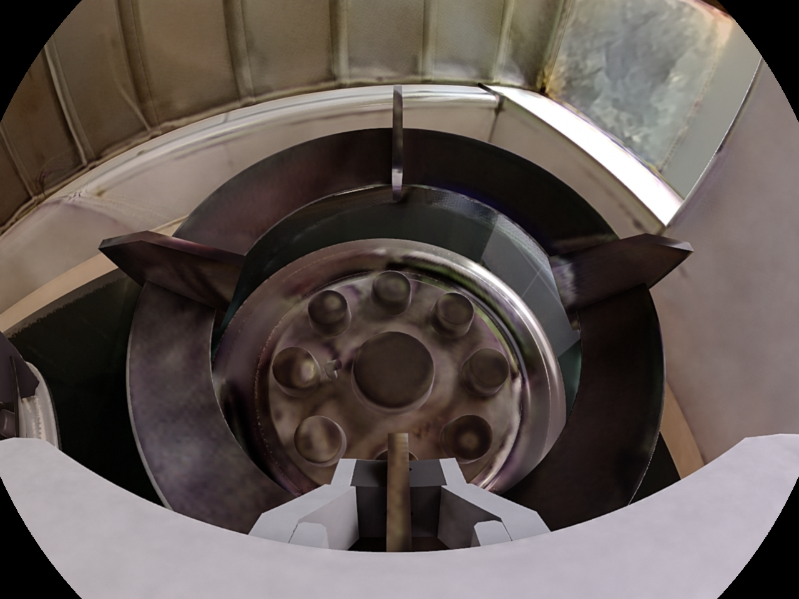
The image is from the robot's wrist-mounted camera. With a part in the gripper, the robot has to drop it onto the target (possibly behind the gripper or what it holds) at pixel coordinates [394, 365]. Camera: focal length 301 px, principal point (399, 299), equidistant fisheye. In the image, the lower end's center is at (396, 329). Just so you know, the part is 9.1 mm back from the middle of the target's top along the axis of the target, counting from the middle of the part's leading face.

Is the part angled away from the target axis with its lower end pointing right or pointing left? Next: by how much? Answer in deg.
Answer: Right, 4°
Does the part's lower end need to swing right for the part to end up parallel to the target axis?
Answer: No
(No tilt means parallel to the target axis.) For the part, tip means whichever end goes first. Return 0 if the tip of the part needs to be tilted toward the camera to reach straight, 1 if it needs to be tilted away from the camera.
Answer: 0
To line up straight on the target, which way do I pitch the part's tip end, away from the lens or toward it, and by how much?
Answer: Toward the lens, 2°
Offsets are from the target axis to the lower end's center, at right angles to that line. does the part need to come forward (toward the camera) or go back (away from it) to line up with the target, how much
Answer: forward, 15.9 mm
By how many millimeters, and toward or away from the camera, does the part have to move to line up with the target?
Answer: 15.9 mm toward the camera.
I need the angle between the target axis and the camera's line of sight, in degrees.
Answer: 21°
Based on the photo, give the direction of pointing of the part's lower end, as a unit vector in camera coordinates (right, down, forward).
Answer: [-0.02, 0.53, 0.85]
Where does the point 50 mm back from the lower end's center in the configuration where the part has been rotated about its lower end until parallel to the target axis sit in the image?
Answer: (406, 264)
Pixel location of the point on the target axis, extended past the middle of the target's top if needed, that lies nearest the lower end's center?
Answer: (395, 358)
